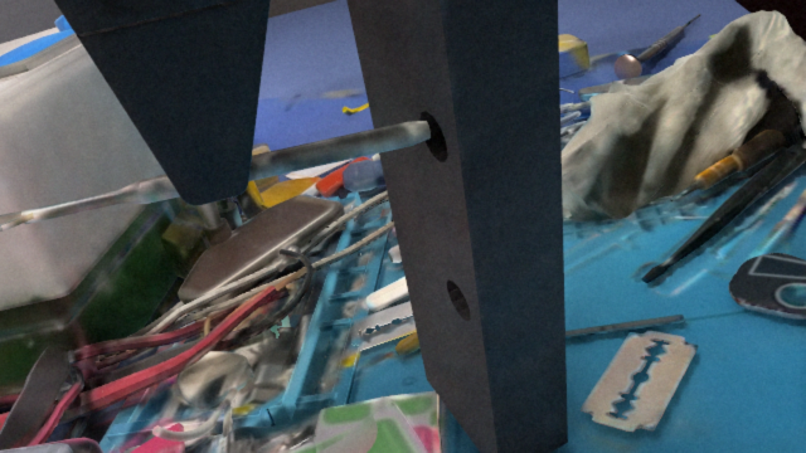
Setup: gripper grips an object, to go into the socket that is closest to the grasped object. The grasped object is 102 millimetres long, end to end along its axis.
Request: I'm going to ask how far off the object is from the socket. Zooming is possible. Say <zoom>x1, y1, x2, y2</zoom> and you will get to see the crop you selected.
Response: <zoom>270, 20, 450, 200</zoom>
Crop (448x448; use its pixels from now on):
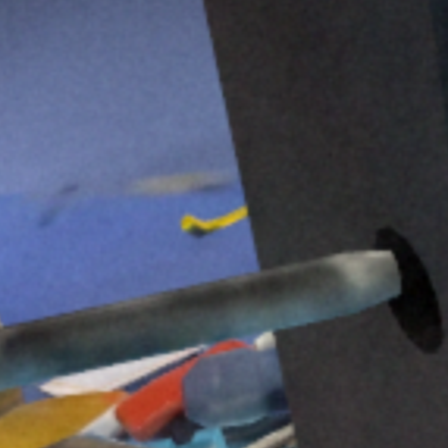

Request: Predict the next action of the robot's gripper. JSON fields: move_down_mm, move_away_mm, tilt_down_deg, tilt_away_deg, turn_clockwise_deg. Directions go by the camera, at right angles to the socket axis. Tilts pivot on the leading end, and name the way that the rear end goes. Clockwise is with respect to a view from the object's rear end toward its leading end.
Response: {"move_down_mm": 1.7, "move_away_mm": 1.5, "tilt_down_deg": 9, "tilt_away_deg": -9, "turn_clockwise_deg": 0}

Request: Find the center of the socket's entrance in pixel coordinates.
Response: (408, 291)

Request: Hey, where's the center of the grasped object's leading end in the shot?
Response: (394, 272)

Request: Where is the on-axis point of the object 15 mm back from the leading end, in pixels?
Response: (202, 319)

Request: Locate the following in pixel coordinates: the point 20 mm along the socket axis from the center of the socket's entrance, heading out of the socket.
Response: (173, 392)

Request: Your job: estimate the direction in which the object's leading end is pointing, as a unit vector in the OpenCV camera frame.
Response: [0.96, -0.25, 0.14]

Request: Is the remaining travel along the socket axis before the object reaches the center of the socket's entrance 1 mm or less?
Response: Yes

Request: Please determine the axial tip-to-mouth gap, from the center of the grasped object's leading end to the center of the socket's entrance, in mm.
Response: 1

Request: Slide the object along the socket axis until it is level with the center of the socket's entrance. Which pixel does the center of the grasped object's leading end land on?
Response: (405, 267)
